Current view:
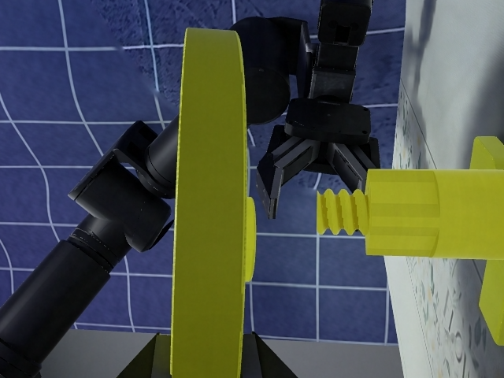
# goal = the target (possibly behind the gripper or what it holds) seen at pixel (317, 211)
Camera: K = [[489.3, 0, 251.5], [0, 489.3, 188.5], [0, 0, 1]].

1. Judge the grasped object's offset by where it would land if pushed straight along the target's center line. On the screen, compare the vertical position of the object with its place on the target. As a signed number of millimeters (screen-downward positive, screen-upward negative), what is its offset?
+14 mm
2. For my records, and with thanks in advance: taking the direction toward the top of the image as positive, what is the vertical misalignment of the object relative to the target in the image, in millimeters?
-14 mm
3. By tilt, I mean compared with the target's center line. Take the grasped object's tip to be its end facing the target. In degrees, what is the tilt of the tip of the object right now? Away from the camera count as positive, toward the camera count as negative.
+15°
